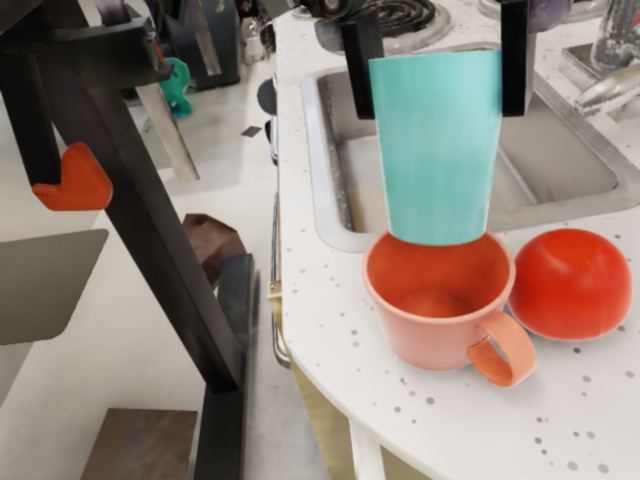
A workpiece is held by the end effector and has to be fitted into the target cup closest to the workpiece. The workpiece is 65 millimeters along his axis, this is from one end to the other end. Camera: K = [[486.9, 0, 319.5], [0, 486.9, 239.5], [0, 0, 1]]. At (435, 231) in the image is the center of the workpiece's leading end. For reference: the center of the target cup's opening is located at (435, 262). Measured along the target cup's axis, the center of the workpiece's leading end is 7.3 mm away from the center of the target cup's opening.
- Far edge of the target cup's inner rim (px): (436, 218)
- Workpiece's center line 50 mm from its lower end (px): (437, 100)
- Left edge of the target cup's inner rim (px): (366, 261)
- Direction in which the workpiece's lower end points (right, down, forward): [0.06, 0.94, 0.32]
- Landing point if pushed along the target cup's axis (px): (435, 244)
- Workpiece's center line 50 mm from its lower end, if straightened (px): (436, 116)

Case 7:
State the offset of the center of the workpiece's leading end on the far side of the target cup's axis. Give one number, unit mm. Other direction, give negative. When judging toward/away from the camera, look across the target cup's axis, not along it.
11

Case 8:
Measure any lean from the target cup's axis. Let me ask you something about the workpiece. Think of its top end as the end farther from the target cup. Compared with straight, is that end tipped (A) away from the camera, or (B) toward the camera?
A
